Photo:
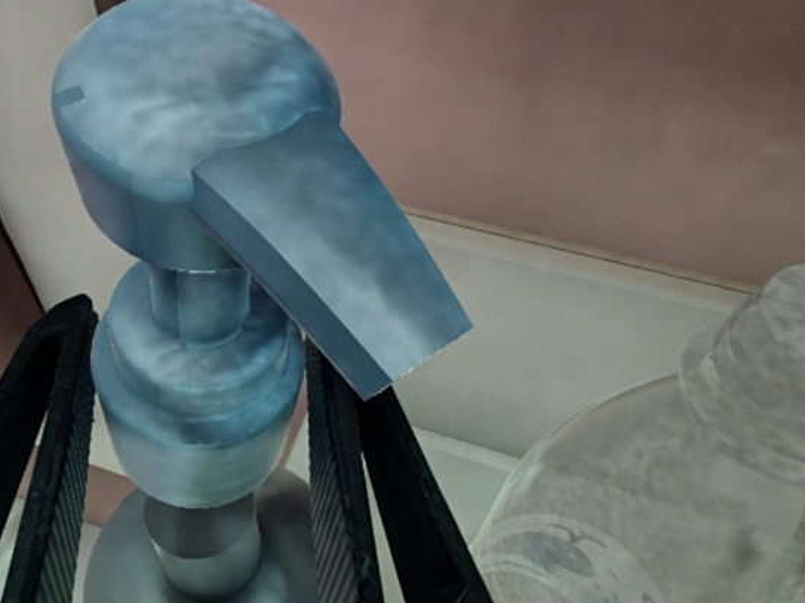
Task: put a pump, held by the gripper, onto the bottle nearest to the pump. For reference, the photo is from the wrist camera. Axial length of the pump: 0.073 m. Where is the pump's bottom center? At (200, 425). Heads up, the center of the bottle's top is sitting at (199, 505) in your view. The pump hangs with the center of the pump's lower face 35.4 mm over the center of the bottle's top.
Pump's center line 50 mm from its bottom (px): (200, 234)

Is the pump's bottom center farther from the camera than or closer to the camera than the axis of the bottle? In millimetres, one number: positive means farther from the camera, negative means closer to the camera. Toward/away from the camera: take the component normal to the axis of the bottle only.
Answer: -3

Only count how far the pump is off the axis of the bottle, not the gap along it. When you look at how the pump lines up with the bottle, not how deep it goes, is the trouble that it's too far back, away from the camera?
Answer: No
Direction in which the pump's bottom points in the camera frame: [-0.12, 0.50, 0.86]

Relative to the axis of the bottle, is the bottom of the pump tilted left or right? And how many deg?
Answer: Left, 5°

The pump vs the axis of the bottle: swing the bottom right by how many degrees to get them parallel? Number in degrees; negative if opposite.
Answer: 5
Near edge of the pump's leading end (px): (221, 507)

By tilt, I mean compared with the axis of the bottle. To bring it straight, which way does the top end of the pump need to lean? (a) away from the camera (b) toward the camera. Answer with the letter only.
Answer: a

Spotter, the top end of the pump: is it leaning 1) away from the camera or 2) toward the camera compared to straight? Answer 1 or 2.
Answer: 2
